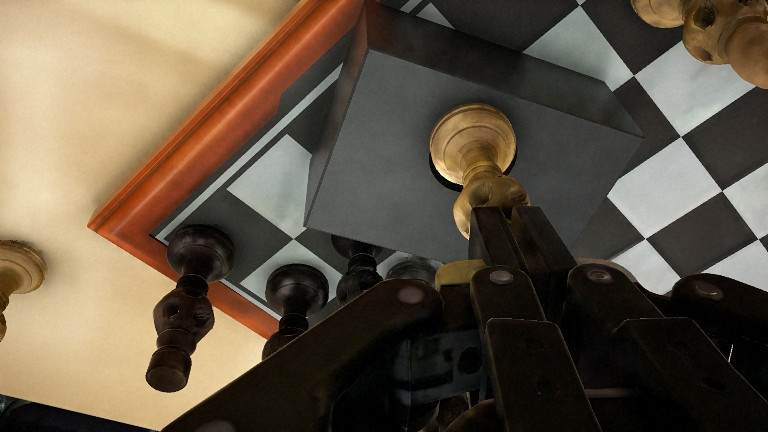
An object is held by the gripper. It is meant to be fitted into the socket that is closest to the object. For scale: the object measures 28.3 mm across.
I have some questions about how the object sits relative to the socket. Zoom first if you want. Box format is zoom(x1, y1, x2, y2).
zoom(360, 80, 560, 280)
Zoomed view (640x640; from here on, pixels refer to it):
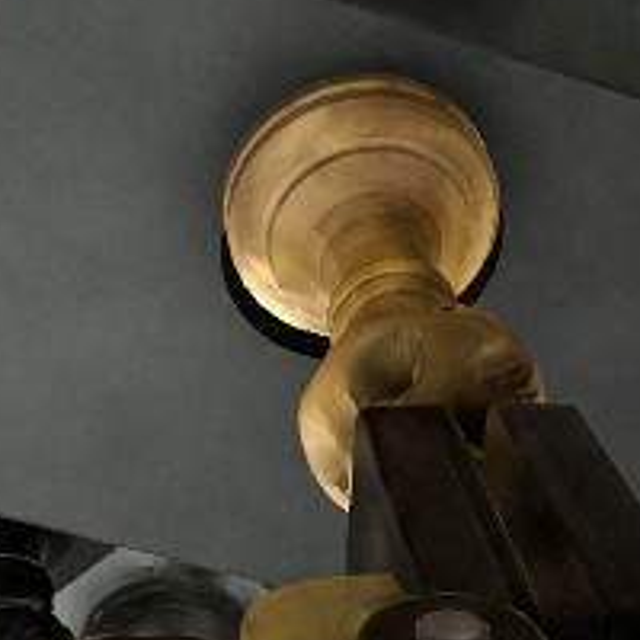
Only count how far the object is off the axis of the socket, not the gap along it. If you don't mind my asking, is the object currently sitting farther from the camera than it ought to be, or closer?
closer
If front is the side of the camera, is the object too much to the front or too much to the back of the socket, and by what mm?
Too much to the front, 7 mm.
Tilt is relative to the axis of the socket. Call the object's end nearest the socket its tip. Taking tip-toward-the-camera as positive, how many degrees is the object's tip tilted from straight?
-2 degrees
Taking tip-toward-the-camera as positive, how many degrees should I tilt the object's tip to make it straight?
2 degrees
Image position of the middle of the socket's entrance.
(361, 244)
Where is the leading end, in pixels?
(354, 192)
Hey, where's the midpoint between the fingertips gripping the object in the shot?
(453, 506)
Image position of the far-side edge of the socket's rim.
(394, 355)
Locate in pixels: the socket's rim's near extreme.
(326, 124)
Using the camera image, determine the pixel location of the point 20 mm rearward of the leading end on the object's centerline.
(384, 287)
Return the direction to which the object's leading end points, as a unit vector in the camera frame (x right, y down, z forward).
[-0.03, -0.57, 0.82]
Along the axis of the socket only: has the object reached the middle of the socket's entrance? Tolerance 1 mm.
yes
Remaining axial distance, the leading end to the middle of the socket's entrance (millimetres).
1 mm
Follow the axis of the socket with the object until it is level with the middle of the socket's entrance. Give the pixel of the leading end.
(354, 188)
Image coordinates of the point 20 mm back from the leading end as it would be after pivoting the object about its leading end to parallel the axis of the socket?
(385, 293)
